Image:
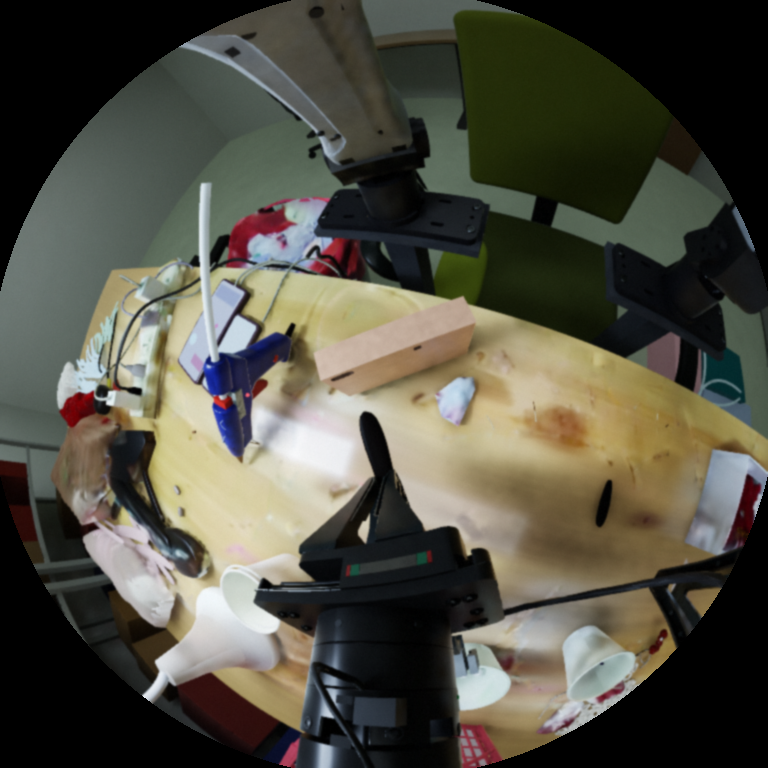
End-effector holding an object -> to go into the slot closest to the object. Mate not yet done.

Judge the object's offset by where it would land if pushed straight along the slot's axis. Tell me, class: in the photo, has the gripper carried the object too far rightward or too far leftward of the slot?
It has carried it too far rightward.

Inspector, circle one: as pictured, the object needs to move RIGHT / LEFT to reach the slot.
Left

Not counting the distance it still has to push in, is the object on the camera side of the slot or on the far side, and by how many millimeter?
On the camera side, 4 mm.

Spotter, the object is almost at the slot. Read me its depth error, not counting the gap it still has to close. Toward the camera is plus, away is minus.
+4 mm
